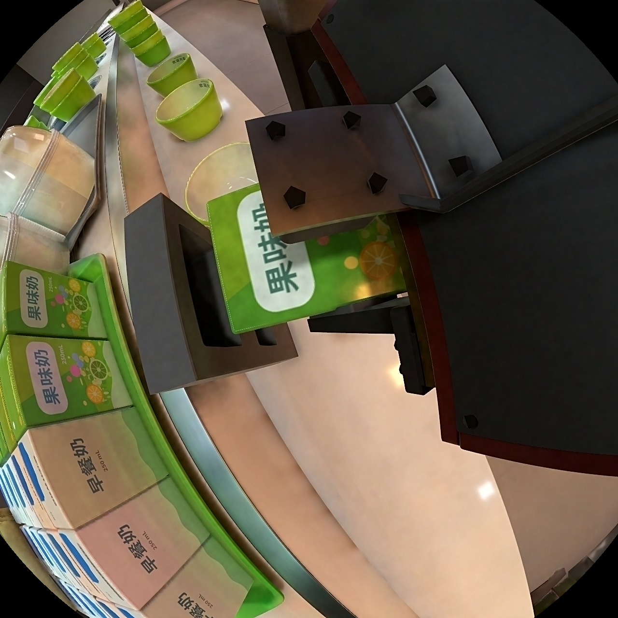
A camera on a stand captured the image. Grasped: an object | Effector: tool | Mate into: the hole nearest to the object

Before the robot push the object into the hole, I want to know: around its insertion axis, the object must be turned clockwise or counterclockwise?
Clockwise
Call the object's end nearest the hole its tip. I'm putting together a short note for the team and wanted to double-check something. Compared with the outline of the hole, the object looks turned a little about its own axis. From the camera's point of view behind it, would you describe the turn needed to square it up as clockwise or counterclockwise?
Clockwise
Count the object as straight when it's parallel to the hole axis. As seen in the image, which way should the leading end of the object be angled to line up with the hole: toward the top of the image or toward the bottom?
bottom
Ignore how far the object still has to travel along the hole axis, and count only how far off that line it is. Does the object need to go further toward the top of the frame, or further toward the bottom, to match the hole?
Further toward the bottom
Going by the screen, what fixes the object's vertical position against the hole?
Bring it lower
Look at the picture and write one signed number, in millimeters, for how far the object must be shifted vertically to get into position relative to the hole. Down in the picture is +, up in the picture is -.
+4 mm
